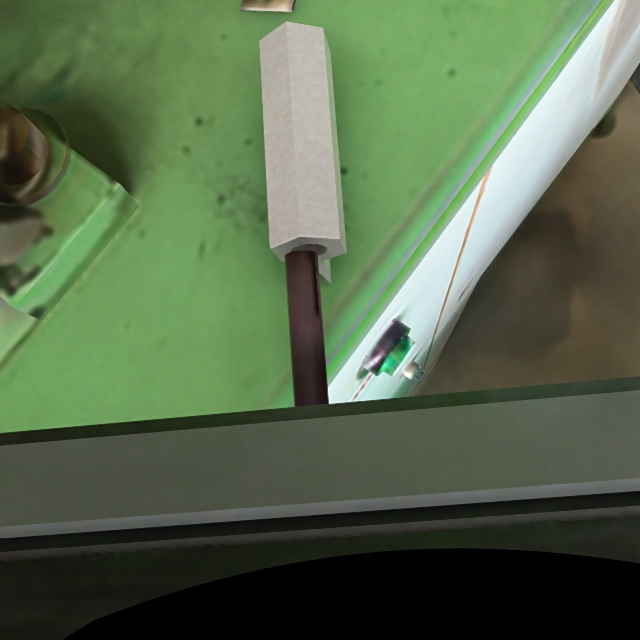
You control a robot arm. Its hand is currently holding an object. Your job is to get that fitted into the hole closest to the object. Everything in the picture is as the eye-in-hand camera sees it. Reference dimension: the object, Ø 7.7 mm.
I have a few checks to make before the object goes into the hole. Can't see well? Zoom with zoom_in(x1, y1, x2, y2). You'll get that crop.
zoom_in(200, 180, 370, 350)
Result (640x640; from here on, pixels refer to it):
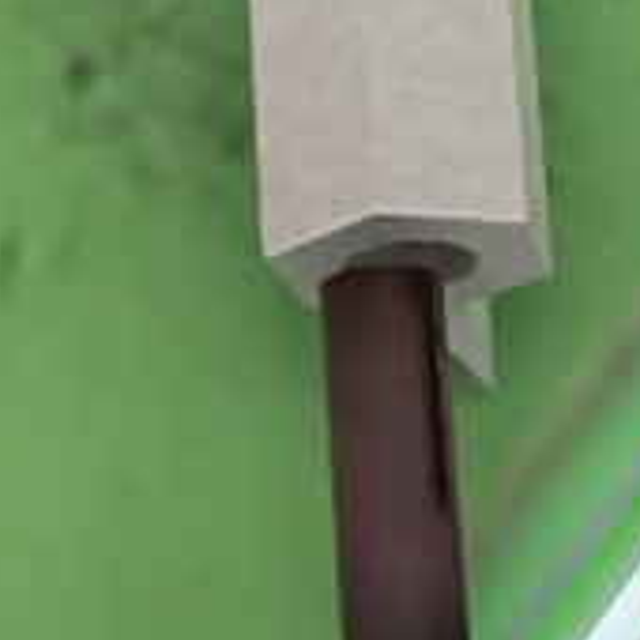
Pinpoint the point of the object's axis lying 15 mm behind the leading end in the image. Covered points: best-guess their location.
(397, 526)
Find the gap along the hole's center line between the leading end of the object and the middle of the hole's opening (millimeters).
2.3 mm
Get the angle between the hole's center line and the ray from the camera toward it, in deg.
69°
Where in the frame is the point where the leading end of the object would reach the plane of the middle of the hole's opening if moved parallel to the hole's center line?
(377, 247)
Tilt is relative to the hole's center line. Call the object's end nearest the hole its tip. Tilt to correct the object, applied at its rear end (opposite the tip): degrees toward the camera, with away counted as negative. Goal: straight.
4°
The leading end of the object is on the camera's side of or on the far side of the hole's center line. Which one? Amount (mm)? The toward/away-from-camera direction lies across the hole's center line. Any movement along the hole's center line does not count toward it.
camera's side, 3.6 mm
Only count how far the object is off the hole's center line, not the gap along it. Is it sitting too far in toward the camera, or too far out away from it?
Too far in toward the camera
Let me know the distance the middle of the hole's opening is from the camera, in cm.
14.8 cm
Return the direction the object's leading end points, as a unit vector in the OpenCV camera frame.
[-0.07, -0.98, 0.19]
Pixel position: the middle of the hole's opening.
(410, 266)
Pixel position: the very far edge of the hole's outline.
(411, 290)
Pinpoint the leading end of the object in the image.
(379, 282)
